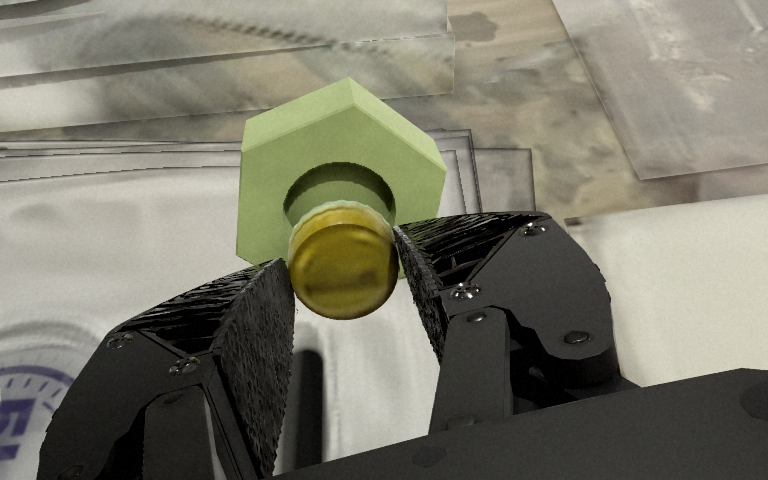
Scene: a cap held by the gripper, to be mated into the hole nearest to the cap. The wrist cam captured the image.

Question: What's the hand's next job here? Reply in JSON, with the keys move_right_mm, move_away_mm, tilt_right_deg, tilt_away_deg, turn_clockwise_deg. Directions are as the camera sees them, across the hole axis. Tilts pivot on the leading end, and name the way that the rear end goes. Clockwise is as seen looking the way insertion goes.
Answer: {"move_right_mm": 0.4, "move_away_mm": -1.6, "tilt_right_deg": 0, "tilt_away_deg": 6, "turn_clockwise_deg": 0}
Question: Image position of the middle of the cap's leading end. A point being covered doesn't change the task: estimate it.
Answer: (342, 250)
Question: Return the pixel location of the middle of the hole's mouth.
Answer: (339, 214)
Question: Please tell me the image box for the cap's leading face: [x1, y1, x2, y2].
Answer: [287, 199, 396, 297]
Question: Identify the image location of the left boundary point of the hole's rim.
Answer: (282, 220)
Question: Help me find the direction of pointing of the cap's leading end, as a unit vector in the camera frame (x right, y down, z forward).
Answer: [-0.10, -0.41, 0.91]
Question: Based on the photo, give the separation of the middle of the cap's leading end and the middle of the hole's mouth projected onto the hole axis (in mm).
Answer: 17.3 mm
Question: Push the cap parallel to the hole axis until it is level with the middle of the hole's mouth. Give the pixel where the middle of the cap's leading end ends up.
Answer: (338, 219)
